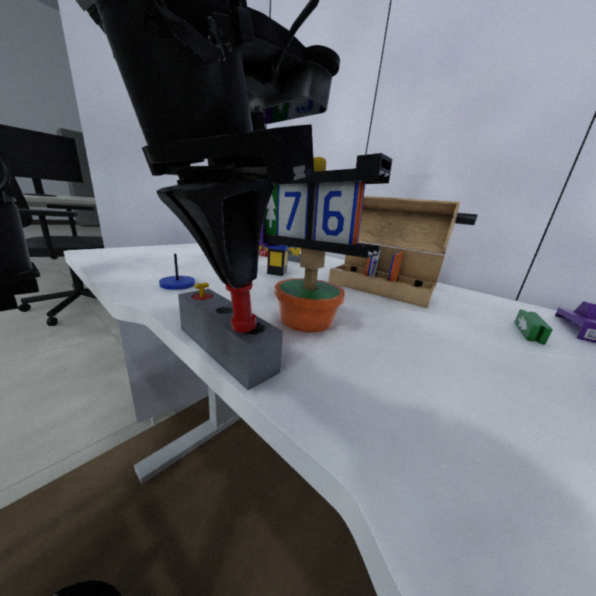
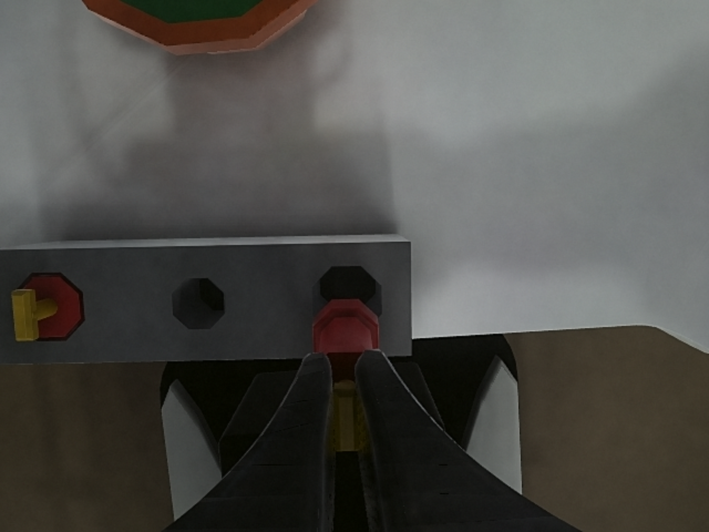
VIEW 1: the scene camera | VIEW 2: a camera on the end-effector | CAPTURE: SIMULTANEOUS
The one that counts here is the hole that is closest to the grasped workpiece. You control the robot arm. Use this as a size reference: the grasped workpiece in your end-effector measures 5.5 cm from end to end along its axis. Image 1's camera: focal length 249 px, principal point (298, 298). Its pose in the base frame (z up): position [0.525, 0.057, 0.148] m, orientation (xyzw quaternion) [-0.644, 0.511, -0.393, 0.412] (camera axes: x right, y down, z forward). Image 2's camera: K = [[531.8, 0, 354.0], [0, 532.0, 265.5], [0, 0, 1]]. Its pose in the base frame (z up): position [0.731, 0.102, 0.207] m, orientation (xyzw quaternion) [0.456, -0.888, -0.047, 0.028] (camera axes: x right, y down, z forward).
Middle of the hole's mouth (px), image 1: (252, 328)
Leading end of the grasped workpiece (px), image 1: (244, 326)
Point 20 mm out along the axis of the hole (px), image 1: (252, 306)
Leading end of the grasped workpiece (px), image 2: (345, 327)
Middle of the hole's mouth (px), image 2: (346, 300)
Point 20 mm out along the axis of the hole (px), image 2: (346, 313)
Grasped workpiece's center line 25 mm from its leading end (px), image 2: (346, 362)
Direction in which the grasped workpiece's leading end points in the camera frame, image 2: [-0.02, -0.25, 0.97]
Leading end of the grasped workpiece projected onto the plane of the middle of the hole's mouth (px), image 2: (345, 325)
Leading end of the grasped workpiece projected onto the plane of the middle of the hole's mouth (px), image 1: (244, 330)
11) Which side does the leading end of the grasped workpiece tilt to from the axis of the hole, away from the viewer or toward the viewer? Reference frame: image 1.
Away
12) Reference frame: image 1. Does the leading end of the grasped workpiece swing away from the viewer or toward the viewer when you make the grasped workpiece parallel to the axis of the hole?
Toward
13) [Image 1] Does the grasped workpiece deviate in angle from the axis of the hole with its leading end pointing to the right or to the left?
Right
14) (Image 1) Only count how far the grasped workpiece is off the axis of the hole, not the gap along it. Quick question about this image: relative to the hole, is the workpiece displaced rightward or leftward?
It's displaced leftward.
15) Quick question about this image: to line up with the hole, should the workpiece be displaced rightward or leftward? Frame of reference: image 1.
It should be displaced rightward.
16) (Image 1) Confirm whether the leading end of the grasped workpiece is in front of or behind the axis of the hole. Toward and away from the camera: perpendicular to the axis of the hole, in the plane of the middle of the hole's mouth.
In front
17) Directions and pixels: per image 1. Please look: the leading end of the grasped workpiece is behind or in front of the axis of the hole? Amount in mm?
4.1 mm in front
